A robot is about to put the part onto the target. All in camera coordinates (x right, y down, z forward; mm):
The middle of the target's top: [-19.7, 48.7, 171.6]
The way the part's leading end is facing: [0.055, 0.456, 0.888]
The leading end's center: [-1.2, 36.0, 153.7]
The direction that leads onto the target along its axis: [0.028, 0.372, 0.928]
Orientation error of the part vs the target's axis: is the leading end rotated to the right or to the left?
right
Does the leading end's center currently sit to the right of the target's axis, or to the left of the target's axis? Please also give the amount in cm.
1.91 cm right
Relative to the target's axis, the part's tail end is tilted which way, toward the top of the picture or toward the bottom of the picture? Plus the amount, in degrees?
5.4° up
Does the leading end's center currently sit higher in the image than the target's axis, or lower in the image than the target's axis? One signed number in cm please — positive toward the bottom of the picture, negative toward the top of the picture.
-0.51
